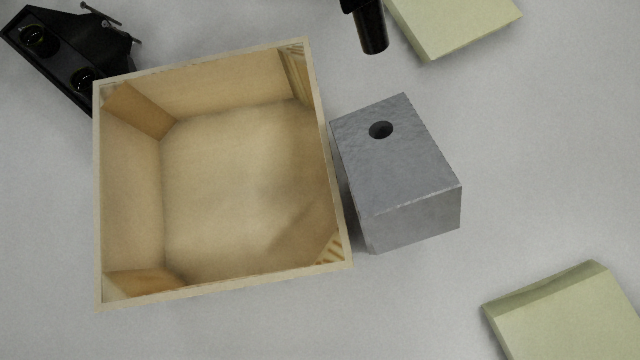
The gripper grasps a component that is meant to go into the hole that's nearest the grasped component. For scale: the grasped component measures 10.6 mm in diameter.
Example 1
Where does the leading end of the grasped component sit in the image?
(376, 46)

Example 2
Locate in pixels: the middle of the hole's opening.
(380, 129)

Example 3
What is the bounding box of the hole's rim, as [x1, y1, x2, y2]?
[368, 120, 393, 139]

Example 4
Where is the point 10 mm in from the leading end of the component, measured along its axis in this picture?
(370, 21)

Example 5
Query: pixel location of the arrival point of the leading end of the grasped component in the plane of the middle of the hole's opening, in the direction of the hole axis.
(389, 112)

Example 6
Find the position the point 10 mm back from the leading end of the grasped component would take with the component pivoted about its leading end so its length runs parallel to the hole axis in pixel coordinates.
(371, 21)

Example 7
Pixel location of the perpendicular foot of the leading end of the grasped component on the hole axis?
(364, 65)

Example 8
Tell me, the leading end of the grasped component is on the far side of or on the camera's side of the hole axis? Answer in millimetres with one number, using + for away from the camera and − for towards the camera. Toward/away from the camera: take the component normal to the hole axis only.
9

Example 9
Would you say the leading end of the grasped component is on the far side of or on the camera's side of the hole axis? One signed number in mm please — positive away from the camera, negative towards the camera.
9
